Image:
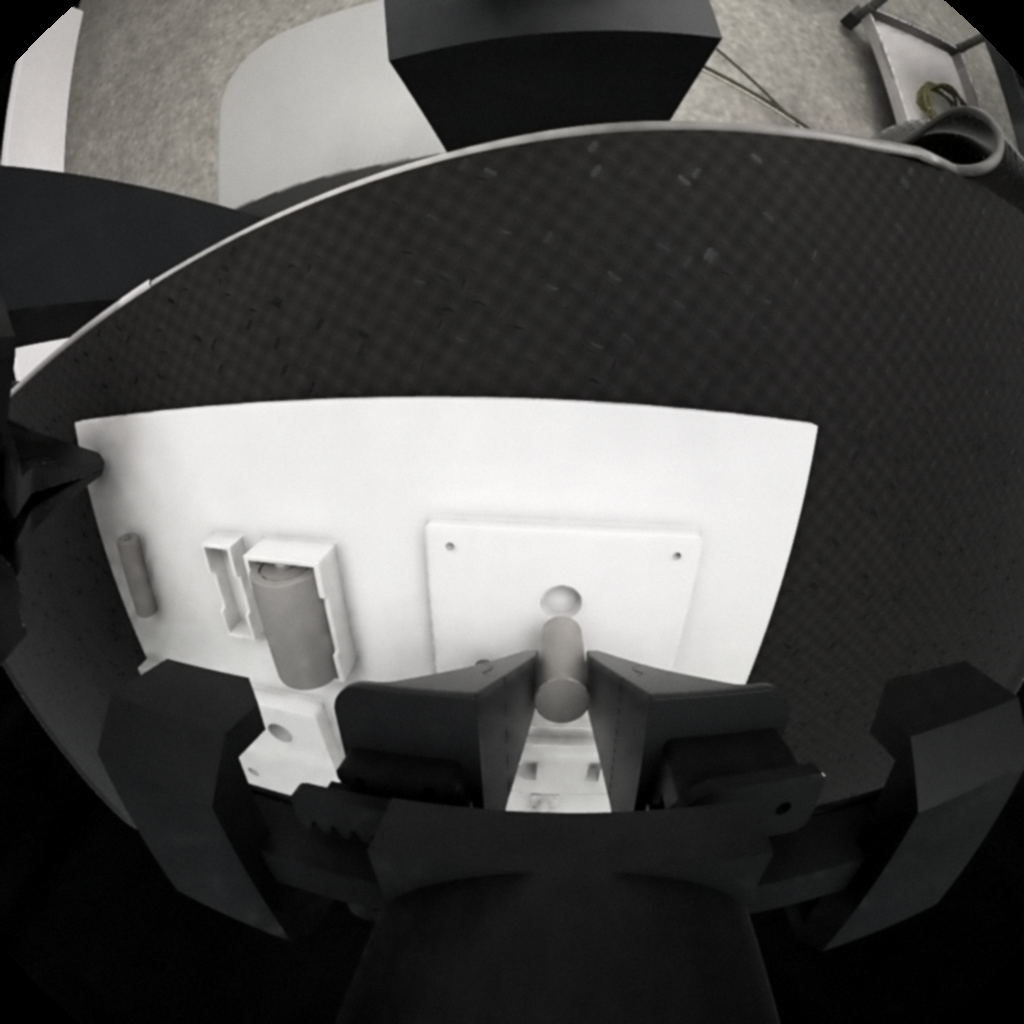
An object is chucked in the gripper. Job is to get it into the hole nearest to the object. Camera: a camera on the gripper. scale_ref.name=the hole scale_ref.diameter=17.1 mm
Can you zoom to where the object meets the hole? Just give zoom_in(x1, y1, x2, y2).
zoom_in(450, 550, 680, 780)
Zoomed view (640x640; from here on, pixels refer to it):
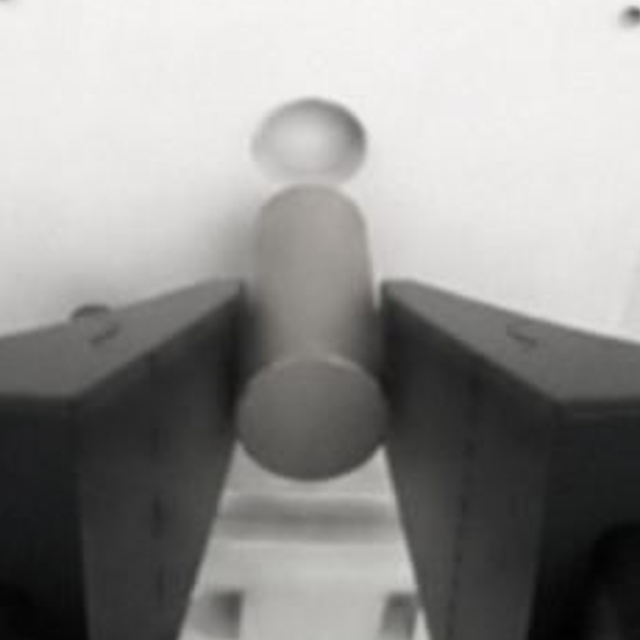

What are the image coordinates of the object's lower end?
(309, 235)

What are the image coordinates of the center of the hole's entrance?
(309, 148)

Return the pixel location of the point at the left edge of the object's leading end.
(251, 237)

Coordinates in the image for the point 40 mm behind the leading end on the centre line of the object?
(311, 379)

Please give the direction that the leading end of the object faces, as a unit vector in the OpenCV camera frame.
[0.09, -0.15, 0.98]

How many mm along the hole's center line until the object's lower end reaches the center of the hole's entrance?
17.1 mm

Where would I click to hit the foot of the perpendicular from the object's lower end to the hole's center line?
(311, 216)

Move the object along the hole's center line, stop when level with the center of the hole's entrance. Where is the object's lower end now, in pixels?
(307, 166)

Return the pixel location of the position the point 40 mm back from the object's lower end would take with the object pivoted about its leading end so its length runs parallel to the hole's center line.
(314, 444)

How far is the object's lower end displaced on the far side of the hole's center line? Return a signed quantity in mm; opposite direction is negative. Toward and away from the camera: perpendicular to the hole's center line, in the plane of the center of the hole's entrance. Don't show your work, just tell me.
+3.3

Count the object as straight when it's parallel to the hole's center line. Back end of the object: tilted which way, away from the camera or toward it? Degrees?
Toward the camera, 14°

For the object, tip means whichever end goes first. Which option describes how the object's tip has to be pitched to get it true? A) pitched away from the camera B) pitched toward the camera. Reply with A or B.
B
